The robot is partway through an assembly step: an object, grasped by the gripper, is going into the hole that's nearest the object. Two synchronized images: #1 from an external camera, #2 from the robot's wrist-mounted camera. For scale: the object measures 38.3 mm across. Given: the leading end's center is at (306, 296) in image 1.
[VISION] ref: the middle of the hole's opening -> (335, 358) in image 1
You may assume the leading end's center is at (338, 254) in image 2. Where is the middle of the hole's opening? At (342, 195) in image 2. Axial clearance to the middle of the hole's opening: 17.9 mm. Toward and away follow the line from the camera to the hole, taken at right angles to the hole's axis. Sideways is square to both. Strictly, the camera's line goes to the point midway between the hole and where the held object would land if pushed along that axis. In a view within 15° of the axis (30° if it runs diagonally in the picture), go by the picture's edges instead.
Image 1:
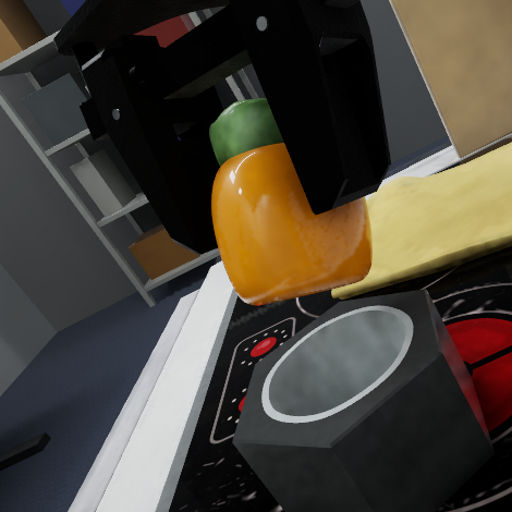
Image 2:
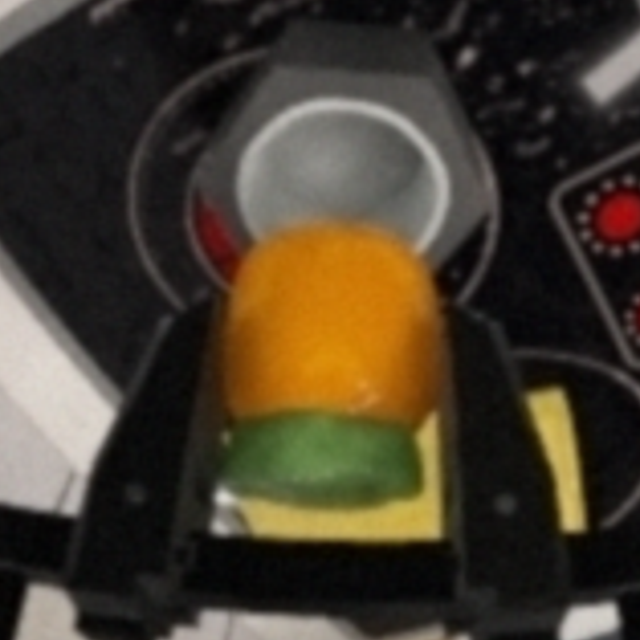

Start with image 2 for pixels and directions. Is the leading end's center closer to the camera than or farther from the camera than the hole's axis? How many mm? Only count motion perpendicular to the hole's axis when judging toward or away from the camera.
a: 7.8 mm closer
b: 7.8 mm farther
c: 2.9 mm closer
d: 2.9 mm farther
d
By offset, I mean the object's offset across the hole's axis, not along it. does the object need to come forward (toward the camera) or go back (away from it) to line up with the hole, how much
forward, 2.9 mm
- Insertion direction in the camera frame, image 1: [0.44, 0.82, 0.36]
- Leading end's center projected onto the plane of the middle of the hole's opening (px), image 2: (342, 208)
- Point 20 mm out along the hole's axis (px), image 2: (336, 247)
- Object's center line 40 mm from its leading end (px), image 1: (277, 140)
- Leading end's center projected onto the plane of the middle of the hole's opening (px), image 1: (339, 351)
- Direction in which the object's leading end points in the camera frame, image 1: [0.19, 0.98, -0.07]
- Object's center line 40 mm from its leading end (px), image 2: (324, 462)
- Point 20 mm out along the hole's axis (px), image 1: (297, 296)
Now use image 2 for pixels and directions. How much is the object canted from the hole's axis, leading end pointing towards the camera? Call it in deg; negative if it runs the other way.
+30
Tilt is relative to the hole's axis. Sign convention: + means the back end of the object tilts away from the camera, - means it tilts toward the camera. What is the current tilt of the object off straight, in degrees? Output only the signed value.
+30
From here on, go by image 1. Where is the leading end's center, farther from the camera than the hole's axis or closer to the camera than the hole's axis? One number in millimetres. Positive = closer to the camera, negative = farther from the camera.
-2.2
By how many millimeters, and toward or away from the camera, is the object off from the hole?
2.2 mm away from the camera.
